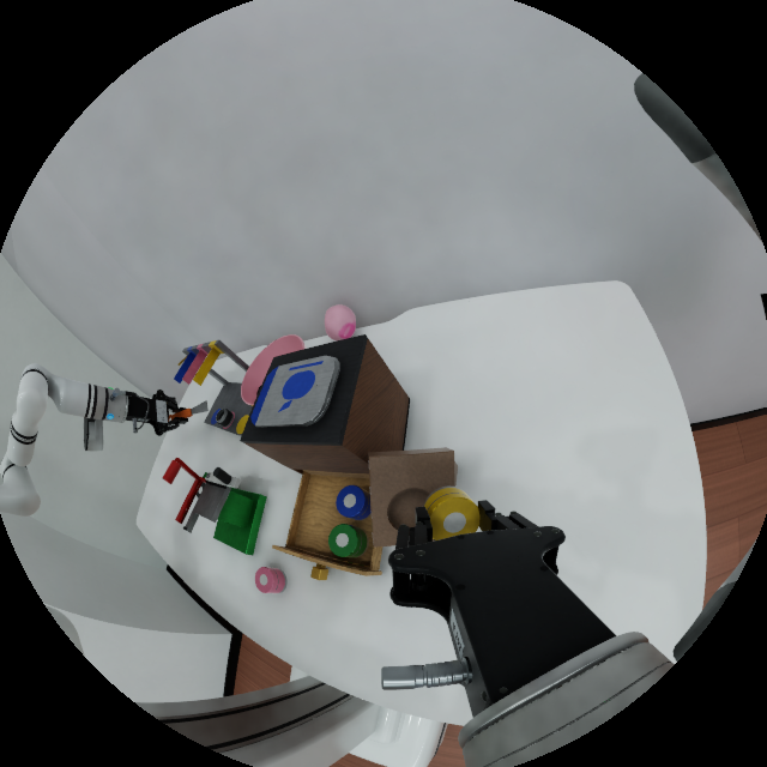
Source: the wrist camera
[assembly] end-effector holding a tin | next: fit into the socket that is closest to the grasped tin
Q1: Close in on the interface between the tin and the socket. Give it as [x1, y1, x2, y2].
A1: [370, 400, 550, 580]
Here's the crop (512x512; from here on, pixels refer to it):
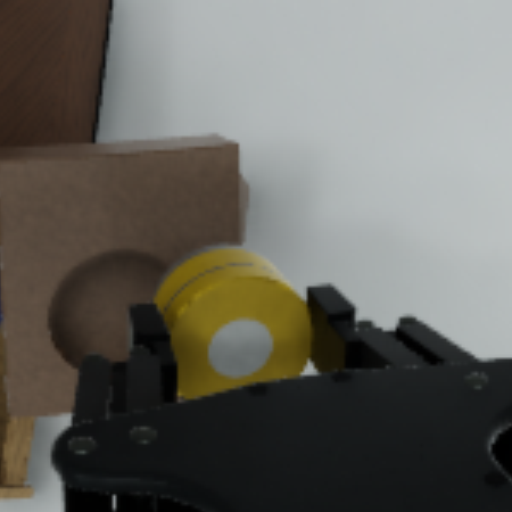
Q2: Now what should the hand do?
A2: Tilt the tin's rear end 5° to the right and 3° toward the top of the picture, pivoting on its leading end. Shift the tin 21.1 mm to the left and 12.4 mm toward the bottom of the picture. Then slide it straight in.
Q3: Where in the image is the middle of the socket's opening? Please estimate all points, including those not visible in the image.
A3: (119, 316)
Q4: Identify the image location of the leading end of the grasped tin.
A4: (217, 307)
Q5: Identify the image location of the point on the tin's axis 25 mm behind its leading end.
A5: (238, 345)
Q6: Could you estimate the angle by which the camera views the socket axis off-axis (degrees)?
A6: 23°
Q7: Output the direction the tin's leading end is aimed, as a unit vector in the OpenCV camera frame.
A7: [0.01, 0.05, 1.00]
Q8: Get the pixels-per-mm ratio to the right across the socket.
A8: 3.2
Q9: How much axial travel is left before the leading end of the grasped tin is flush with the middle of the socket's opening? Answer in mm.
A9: Hard to tell from this far: roughly 28 to 55 mm. A closer look would settle it.
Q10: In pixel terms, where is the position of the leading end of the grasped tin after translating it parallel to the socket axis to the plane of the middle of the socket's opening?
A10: (187, 275)
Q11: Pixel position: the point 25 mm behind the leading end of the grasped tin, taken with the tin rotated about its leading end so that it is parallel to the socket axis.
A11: (248, 339)
